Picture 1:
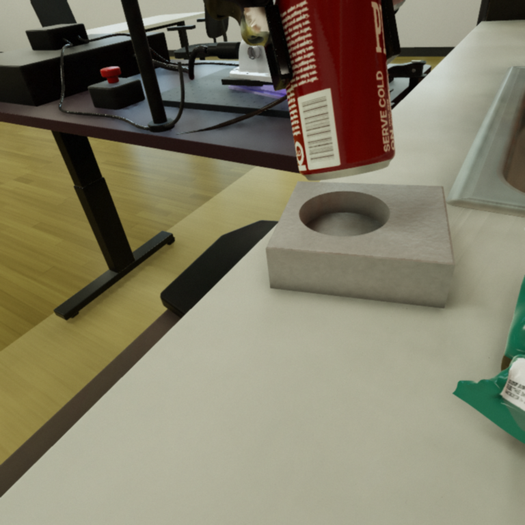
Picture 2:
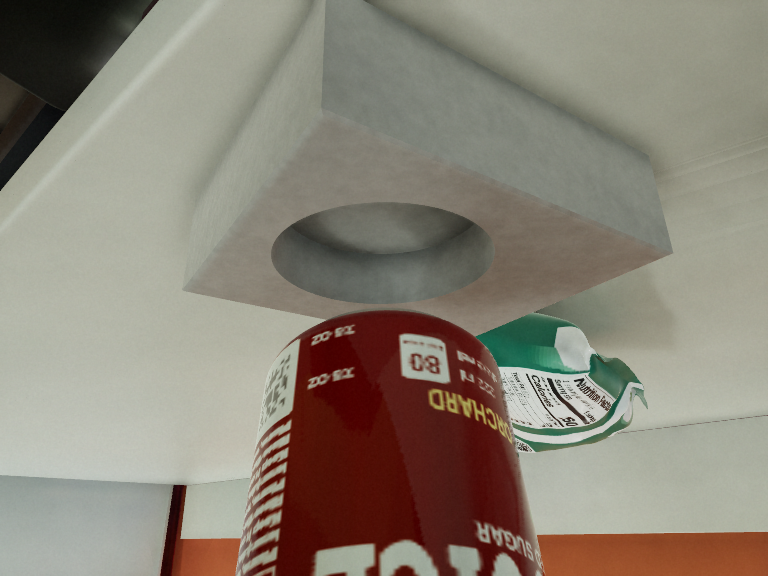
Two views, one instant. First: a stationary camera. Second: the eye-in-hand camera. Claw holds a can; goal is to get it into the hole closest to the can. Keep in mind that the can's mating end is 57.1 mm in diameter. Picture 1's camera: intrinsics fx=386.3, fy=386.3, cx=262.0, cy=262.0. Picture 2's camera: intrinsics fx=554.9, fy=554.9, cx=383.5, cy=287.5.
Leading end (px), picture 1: [347, 173]
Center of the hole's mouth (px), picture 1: [343, 211]
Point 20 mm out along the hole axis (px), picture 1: [344, 184]
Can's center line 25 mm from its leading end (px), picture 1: [341, 130]
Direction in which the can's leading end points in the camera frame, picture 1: [0.18, 0.95, 0.26]
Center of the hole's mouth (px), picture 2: [383, 262]
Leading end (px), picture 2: [383, 372]
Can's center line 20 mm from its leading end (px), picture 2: [385, 443]
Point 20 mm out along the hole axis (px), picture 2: [384, 333]
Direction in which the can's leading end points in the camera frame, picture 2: [-0.03, -0.69, 0.72]
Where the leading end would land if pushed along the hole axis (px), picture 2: [381, 269]
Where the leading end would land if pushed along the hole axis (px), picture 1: [345, 214]
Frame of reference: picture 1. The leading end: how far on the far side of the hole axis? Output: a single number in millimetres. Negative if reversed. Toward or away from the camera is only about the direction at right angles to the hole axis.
-3.8
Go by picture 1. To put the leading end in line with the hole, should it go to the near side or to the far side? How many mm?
Far side, 3.8 mm
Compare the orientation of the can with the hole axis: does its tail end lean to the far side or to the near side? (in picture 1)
Far side
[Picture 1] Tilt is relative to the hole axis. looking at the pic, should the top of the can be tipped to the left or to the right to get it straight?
right
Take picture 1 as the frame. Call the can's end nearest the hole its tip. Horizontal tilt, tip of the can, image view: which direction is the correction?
Left
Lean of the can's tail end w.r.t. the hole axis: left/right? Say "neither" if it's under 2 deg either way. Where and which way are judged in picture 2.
neither
